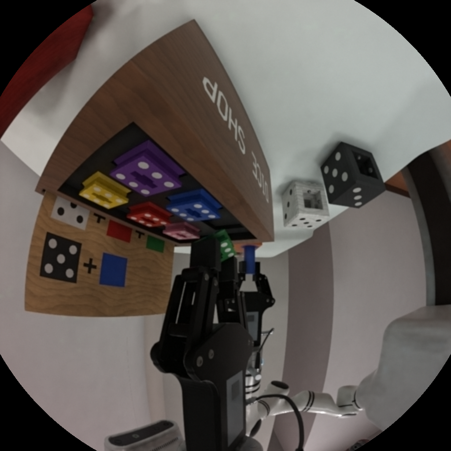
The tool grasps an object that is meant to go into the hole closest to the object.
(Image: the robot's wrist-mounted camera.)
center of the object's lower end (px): [213, 243]
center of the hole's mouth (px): [222, 223]
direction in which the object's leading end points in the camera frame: [-0.31, -0.72, 0.62]
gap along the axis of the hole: 18.5 mm
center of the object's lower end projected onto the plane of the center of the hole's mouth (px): [214, 220]
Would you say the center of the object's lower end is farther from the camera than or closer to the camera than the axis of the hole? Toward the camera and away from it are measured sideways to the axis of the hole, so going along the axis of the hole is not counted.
closer
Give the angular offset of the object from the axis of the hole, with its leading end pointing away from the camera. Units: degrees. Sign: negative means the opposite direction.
23
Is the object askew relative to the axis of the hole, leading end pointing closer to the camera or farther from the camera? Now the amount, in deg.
23° farther
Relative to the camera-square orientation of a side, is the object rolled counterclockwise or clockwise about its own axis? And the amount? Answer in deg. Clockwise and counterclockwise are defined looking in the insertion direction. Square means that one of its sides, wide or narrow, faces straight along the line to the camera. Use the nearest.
10° counterclockwise
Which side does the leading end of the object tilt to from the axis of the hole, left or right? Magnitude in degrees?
19° left
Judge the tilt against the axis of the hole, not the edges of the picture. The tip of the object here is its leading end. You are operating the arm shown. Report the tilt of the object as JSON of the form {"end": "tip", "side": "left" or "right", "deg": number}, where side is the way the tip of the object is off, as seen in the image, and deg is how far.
{"end": "tip", "side": "left", "deg": 19}
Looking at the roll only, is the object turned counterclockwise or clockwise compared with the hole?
clockwise
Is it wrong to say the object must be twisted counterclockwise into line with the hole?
No
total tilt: 30°
